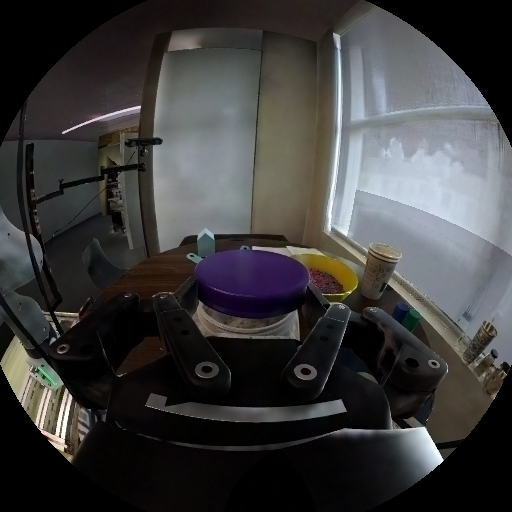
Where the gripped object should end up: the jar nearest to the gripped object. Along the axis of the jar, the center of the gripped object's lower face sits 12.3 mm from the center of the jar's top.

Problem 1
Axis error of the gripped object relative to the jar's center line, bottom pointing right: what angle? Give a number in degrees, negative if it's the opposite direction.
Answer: 0
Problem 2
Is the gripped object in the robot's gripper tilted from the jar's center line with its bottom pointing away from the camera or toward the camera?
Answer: Toward
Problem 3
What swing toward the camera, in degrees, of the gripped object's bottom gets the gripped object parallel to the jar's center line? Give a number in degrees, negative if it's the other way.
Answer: -6
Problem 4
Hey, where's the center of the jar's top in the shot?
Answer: [247, 292]
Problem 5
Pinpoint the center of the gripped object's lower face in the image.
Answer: [251, 282]
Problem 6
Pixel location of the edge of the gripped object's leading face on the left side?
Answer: [195, 279]
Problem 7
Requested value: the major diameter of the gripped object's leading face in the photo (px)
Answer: 116 px
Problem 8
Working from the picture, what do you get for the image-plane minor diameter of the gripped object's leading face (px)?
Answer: 57 px
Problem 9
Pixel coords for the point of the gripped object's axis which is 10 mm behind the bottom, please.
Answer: [252, 271]
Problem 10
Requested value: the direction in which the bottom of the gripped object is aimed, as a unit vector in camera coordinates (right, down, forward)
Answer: [-0.06, 0.94, 0.33]
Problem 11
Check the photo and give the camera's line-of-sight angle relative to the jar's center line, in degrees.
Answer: 54 deg
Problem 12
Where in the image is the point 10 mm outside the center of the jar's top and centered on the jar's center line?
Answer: [247, 283]
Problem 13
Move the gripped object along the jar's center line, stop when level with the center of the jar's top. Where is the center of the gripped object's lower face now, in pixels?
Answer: [251, 295]
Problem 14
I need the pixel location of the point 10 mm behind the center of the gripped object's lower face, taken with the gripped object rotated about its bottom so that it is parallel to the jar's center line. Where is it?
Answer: [252, 272]
